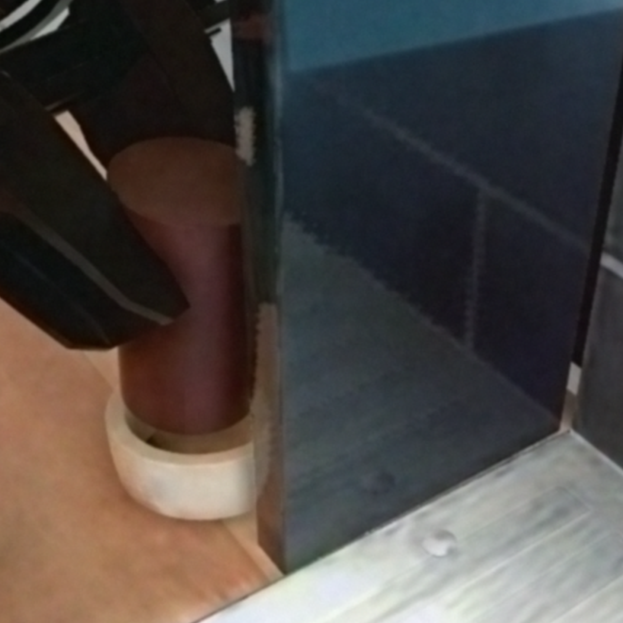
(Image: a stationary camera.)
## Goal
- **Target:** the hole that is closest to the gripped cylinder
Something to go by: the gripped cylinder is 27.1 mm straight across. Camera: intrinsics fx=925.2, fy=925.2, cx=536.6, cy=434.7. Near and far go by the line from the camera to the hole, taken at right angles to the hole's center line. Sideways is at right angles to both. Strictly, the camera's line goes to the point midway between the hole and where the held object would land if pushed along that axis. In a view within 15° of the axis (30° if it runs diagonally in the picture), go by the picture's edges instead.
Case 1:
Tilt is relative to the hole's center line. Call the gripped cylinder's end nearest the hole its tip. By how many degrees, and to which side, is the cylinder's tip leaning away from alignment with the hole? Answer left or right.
6.8 degrees, left

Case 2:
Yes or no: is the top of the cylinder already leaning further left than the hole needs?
no

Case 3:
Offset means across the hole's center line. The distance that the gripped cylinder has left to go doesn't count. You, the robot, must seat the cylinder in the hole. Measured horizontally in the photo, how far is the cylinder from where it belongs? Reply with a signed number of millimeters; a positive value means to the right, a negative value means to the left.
-2.6 mm

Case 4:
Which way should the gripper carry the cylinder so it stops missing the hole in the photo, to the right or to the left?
It should carry it to the right.

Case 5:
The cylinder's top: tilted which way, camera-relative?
Toward the camera.

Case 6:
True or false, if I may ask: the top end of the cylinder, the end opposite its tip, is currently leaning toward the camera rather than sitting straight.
True

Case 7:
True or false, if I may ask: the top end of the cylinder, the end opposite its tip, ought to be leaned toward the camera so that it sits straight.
False

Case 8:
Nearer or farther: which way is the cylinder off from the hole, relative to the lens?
Nearer

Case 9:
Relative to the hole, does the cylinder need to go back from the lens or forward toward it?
Back from the lens, 2.1 mm.

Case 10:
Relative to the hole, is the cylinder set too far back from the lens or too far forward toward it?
Too far forward toward the lens, 2.1 mm.
